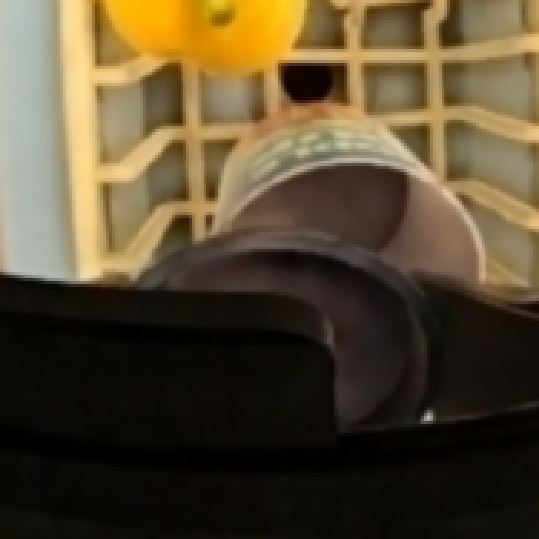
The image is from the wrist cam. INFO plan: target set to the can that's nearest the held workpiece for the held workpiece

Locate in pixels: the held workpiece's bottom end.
(270, 348)
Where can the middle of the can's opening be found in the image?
(346, 289)
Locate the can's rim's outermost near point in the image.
(326, 163)
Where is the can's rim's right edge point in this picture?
(480, 257)
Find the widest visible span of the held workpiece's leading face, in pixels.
288
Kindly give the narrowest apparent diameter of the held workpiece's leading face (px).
219
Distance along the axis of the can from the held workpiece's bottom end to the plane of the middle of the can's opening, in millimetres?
10.4 mm
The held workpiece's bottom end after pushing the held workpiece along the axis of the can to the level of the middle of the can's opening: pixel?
(269, 326)
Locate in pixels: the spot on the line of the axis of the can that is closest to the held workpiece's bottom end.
(352, 308)
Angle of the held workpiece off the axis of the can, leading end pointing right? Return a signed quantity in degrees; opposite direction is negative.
+1
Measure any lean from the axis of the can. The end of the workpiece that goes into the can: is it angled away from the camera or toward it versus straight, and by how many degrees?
Toward the camera, 5°
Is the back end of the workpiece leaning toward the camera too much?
No
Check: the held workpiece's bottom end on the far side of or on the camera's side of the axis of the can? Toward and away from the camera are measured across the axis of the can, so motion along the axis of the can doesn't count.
Far side
